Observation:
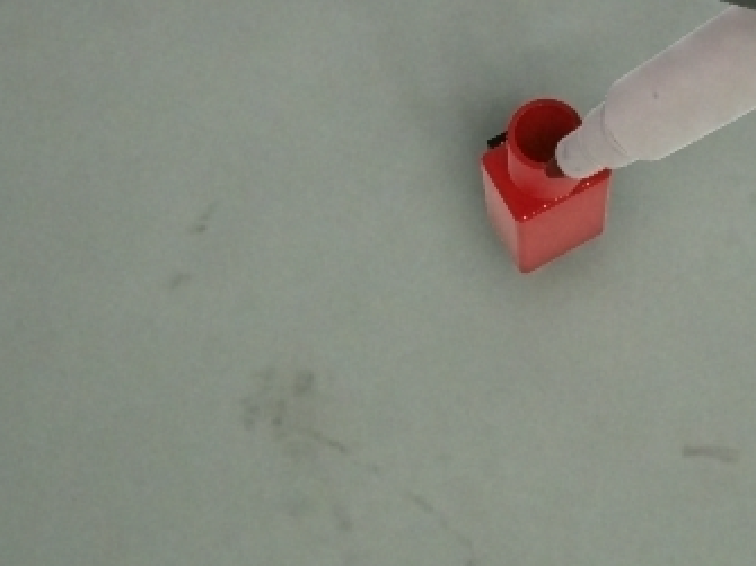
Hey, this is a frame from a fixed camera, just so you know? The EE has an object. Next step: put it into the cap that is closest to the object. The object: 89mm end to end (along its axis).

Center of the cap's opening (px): (546, 133)
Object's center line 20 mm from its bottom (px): (651, 112)
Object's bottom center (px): (550, 172)
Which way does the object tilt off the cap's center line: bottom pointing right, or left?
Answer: Left
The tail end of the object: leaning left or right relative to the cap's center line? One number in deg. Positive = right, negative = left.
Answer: 30
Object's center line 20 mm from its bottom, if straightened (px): (550, 100)
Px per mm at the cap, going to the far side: 7.9
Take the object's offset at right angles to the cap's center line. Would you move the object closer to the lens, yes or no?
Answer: No
